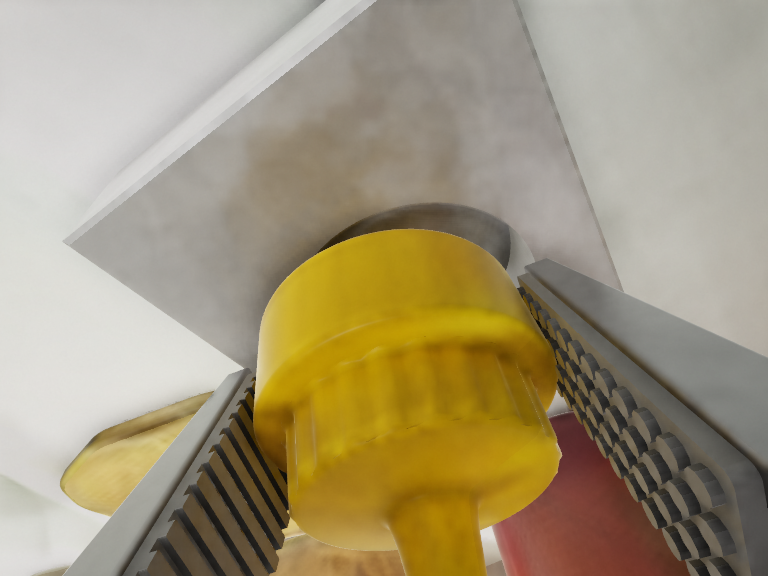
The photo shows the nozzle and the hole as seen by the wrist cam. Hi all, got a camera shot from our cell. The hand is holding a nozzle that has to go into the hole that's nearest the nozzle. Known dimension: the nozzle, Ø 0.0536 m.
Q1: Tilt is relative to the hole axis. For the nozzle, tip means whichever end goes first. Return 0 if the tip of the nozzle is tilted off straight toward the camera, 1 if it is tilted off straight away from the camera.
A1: 0
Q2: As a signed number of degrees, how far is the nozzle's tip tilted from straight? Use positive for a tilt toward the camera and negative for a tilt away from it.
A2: +3°
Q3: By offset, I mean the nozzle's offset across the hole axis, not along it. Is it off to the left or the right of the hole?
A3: left
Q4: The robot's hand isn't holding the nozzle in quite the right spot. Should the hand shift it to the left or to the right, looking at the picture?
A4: It should shift it to the right.
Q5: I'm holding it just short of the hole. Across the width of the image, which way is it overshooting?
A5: To the left.
